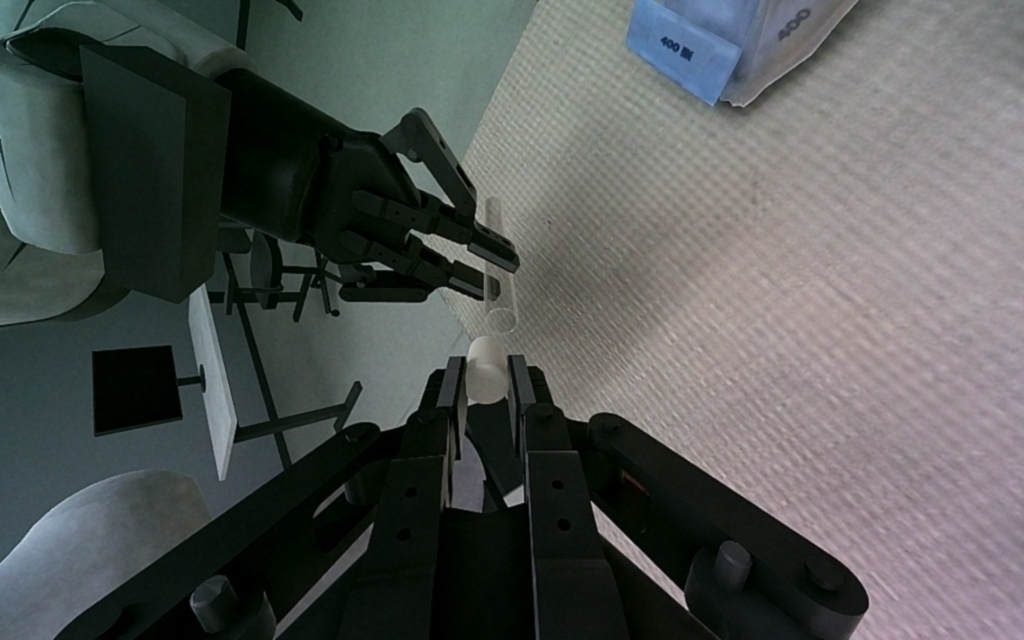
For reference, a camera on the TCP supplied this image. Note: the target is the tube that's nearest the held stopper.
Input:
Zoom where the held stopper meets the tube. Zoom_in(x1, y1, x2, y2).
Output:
zoom_in(390, 250, 580, 440)
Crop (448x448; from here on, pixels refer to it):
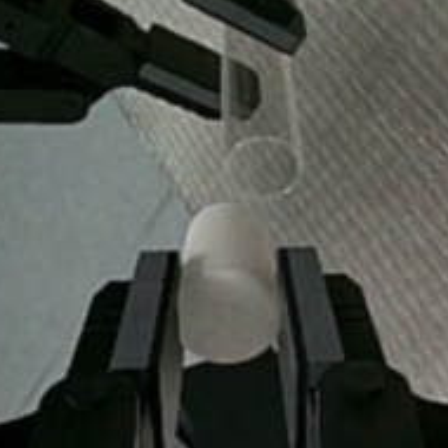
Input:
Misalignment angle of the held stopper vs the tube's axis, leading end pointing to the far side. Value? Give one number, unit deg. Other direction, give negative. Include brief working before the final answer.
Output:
Leading end at [227, 235]
30 mm back along its center line: [227, 321]
If it were straight, that would be at [228, 352]
The difference has a component of 27.0 px to the near side
At about 3.72 px/mm, that's 27.0 / 3.72 = 7.3 mm
Its back end leans asin(7.3 / 30) = 14° that way, so its leading end points to the far side
Answer: 14
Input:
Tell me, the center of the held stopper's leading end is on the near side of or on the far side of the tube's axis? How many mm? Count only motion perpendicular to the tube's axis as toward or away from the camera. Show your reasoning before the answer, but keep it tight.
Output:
Leading end at [227, 235], tube at [263, 170]
Gap along the axis ≈ 34.4 mm
Pushed straight in, it lands at [226, 136]
Its miss has a component of 35.3 px to the near side
Scale that way ≈ 3.23 px/mm
Offset = 35.3 / 3.23 = 10.9 mm
Answer: 10.9 mm to the near side
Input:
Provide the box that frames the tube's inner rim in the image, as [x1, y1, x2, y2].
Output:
[227, 142, 298, 197]
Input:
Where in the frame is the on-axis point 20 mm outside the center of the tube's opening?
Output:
[267, 224]
